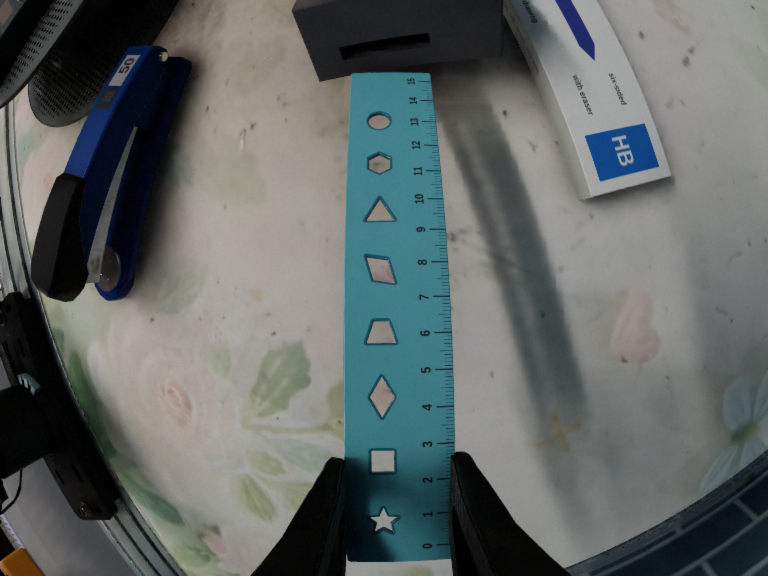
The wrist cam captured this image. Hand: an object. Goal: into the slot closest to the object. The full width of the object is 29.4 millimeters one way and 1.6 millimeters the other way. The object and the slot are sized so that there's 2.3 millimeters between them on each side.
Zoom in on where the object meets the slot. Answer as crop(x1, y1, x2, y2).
crop(220, 0, 580, 360)
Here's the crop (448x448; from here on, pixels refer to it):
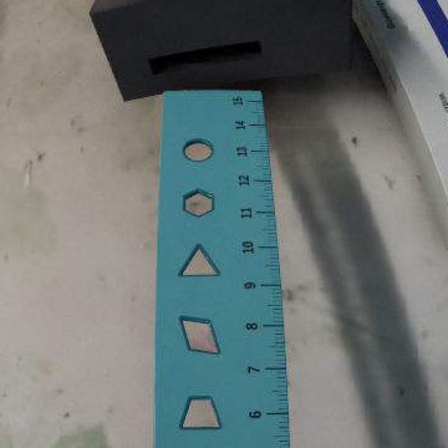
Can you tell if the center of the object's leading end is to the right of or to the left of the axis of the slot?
Right
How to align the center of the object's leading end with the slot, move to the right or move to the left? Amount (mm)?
2 mm left
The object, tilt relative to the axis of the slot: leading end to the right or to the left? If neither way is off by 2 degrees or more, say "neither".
neither
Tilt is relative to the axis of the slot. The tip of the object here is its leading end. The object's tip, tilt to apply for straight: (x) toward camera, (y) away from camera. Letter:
y
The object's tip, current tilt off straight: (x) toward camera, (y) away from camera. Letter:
x
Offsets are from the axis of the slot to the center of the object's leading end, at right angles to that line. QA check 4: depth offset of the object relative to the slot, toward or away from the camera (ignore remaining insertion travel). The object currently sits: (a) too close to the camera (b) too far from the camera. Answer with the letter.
b
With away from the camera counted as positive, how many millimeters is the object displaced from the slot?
8 mm
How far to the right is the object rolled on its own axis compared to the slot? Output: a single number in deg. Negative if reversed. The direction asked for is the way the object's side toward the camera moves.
11
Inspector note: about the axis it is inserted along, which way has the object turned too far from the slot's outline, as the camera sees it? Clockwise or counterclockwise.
clockwise
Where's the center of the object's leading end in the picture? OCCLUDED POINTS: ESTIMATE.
(212, 91)
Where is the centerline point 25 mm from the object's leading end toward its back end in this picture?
(214, 153)
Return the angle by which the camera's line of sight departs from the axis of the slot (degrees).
29
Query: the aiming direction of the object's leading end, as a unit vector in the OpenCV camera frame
[-0.01, -0.97, 0.25]
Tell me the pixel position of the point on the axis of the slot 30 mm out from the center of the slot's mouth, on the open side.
(207, 111)
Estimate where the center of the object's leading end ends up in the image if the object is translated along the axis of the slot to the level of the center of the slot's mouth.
(211, 78)
